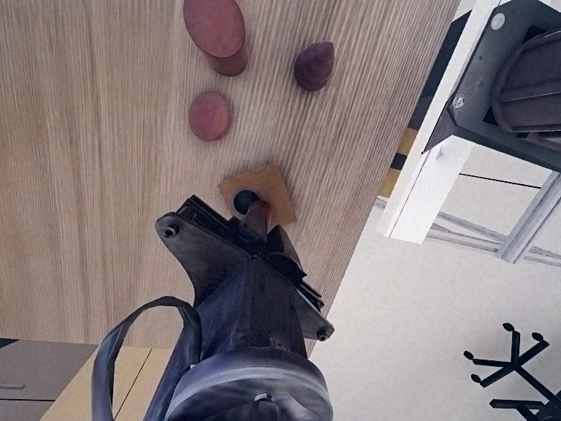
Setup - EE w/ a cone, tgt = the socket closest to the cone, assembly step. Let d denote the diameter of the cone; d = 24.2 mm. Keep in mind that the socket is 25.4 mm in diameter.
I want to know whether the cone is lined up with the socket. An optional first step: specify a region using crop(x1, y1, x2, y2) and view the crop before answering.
crop(200, 160, 300, 260)
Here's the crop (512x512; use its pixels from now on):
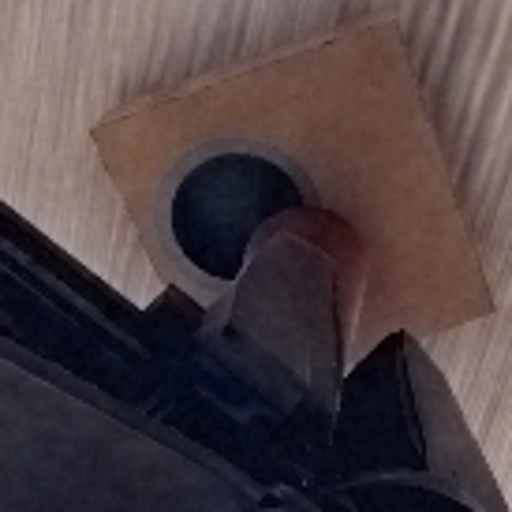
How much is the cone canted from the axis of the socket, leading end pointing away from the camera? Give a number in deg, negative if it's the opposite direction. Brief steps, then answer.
If it were straight, the cone would be seen about 19° from end-on
It's seen about 19° from end-on
Its tail end leans 19 - 19 = 0°
Answer: 0
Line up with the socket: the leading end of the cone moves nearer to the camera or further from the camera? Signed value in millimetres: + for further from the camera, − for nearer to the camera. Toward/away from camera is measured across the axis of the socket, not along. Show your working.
Leading end at (306, 265), socket at (238, 218)
Gap along the axis ≈ 0.4 mm
Pushed straight in, it lands at (306, 264)
Its miss has a component of 39.0 px further from the camera
Scale that way ≈ 4.91 px/mm
Offset = 39.0 / 4.91 = 7.9 mm
Answer: -7.9
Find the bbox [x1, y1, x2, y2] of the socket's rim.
[170, 154, 305, 280]
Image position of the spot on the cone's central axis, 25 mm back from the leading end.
(309, 311)
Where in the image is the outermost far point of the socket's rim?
(233, 280)
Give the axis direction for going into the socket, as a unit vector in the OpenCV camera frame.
[-0.10, -0.32, 0.94]
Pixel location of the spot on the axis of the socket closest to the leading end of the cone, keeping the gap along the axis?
(238, 219)
